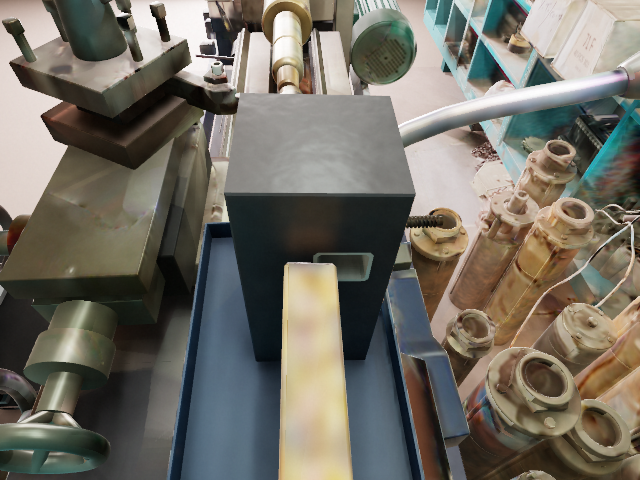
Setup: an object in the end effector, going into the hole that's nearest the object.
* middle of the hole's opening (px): [342, 267]
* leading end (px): [309, 271]
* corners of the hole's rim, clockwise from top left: [317, 254], [369, 254], [364, 279], [316, 279]
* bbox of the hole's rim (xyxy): [316, 254, 369, 279]
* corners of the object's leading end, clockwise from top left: [284, 260], [336, 261], [331, 281], [283, 280]
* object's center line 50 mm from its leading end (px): [312, 451]
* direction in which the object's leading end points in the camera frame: [-0.03, -0.84, 0.54]
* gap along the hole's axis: 7.0 mm
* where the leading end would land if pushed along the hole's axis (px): [308, 253]
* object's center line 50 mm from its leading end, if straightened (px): [312, 446]
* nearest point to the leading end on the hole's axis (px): [343, 285]
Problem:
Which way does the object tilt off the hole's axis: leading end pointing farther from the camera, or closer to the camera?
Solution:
closer
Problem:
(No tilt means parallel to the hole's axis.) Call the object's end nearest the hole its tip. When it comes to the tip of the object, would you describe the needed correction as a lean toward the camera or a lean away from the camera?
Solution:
Away
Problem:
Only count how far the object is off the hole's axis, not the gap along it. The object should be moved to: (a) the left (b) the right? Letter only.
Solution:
b
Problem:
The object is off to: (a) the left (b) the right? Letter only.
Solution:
a
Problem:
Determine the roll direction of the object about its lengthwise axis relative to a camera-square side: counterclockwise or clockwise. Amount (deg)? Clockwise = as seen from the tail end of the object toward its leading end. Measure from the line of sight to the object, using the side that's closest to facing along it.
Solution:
clockwise, 5°
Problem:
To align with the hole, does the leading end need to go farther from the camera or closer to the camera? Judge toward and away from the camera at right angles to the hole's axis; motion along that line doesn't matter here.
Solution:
farther
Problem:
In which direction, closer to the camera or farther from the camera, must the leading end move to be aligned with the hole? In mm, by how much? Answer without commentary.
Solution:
farther, 8.7 mm
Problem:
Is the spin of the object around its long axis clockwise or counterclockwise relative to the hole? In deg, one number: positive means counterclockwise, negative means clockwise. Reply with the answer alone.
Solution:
-3
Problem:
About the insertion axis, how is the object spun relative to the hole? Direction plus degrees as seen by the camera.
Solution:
CW 3°
